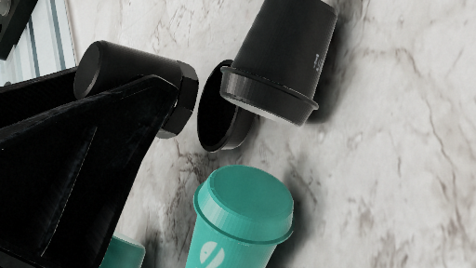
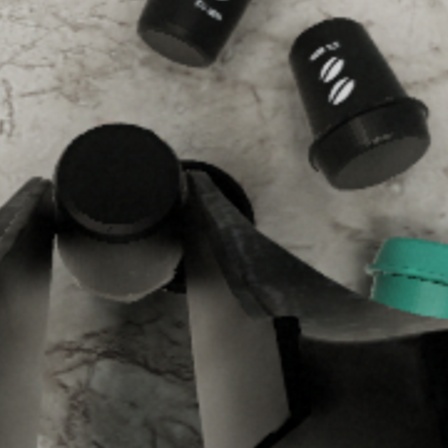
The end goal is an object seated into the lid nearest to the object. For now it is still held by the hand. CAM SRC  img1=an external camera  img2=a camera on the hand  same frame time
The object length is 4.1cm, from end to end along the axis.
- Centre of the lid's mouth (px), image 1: (217, 105)
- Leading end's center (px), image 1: (179, 102)
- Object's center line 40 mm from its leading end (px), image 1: (89, 70)
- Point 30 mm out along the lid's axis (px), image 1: (147, 88)
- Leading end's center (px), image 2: (121, 243)
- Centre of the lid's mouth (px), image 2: (187, 224)
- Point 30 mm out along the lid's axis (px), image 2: (198, 191)
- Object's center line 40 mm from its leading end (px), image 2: (118, 177)
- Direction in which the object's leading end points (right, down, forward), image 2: [-0.02, 0.44, 0.90]
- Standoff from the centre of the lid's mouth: 8.1 mm
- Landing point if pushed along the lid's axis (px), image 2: (121, 249)
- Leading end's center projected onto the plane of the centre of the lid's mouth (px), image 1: (197, 107)
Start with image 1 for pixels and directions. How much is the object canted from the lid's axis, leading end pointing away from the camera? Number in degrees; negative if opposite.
1
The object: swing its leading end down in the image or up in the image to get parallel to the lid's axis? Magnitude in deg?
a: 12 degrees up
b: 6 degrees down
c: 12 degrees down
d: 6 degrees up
d
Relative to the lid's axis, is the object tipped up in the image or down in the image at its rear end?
Up
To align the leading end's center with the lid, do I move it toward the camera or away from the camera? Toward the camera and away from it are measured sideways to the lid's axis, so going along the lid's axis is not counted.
Toward
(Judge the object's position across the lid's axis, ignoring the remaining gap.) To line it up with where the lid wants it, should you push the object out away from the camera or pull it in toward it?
Pull in
